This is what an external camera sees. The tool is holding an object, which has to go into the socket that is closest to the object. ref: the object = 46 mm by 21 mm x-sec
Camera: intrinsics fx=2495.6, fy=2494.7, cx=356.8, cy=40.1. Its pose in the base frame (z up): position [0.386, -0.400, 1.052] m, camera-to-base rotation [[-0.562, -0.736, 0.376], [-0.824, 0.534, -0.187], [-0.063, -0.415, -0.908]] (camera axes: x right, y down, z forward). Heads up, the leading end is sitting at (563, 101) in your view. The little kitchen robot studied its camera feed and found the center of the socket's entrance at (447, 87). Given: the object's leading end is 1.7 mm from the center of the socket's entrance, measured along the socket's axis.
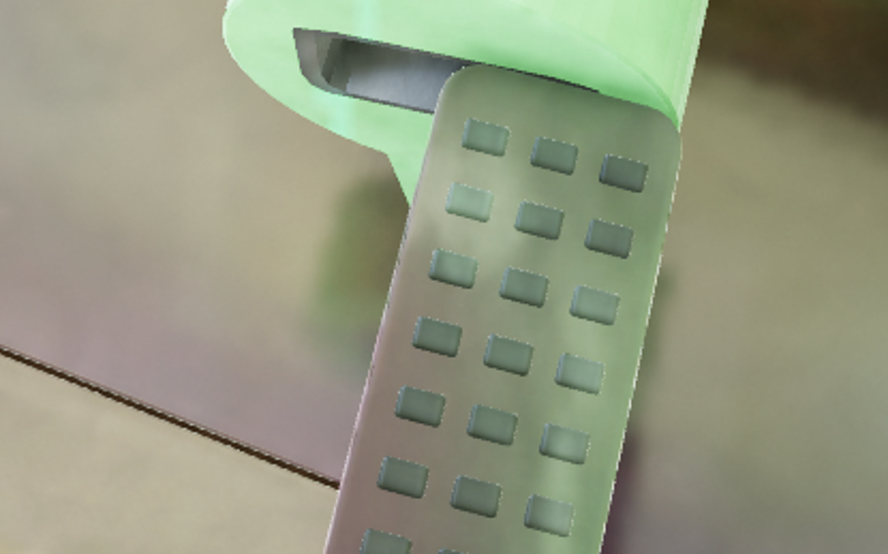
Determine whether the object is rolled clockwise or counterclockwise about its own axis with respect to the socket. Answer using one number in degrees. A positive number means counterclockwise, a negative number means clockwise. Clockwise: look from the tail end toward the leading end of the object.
-8.2
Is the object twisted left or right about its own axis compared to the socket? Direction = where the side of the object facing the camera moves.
Right
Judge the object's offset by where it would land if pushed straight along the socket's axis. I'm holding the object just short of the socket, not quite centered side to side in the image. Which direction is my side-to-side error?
Rightward.
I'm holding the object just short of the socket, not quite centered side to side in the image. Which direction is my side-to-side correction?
Leftward.
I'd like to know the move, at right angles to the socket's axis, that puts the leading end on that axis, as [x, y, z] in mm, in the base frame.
[17.4, 15.3, -9.1]
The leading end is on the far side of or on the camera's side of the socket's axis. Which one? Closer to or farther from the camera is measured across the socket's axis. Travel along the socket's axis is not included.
Camera's side
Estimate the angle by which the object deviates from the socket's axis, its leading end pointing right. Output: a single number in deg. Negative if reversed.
-0.5
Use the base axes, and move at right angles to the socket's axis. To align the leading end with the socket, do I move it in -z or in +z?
-z
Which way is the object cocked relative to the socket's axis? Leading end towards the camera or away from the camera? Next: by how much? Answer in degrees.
0.5° away
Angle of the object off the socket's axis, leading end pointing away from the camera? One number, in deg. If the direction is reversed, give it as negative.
+0.5
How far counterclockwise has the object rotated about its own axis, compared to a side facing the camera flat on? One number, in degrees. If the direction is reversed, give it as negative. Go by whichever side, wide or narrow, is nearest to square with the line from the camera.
-3.8
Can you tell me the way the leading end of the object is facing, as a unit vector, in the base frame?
[0.67, -0.74, -0.01]
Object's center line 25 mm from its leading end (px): (535, 222)
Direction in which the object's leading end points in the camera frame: [0.24, -0.89, 0.40]
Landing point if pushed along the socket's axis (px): (565, 93)
